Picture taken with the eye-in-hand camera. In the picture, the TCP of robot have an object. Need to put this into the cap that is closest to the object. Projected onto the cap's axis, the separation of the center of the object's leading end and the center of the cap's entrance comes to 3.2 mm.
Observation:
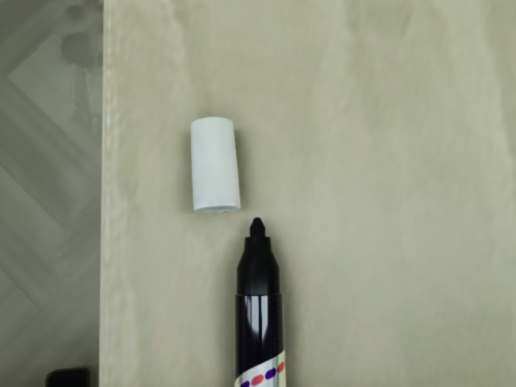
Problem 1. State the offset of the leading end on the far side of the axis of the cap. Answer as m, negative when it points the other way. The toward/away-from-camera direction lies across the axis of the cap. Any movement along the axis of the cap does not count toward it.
0.001

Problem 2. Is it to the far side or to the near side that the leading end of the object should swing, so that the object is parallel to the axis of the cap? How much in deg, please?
1° to the near side

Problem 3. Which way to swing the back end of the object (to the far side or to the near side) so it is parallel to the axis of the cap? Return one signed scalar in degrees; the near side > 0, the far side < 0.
-1

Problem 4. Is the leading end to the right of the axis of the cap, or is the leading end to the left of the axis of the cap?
right

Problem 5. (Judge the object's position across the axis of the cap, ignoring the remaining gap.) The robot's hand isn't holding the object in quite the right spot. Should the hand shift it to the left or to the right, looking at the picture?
It should shift it to the left.

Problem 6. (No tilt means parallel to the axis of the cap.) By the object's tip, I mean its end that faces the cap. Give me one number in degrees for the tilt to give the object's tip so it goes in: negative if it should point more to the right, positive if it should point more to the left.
+4°

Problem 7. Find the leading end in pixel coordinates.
(257, 217)

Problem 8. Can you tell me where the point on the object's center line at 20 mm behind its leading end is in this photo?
(258, 282)

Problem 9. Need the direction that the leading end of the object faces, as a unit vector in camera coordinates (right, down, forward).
[-0.02, -0.98, 0.19]

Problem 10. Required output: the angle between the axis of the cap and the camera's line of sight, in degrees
82

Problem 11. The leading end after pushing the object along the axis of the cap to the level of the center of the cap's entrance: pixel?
(256, 206)
